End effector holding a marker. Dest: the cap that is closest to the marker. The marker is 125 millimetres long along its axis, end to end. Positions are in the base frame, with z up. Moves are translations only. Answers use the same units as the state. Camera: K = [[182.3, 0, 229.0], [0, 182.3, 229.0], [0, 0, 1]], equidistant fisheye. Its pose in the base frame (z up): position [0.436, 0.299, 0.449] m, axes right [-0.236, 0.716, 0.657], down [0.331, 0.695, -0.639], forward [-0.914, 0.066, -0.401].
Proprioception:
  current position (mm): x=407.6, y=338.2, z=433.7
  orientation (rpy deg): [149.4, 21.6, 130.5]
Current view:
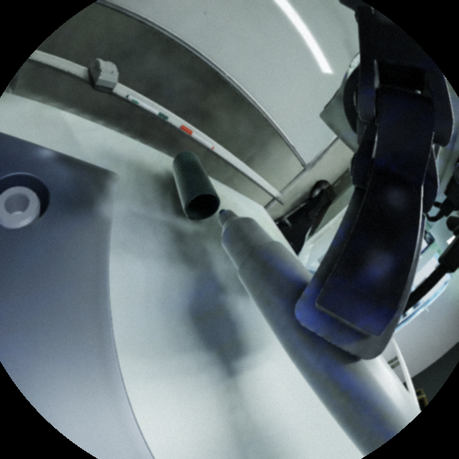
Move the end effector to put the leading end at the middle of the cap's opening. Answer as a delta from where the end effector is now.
x=-3.9, y=-7.6, z=-6.4

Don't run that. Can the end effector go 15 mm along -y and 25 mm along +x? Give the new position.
x=432.6, y=323.2, z=433.7
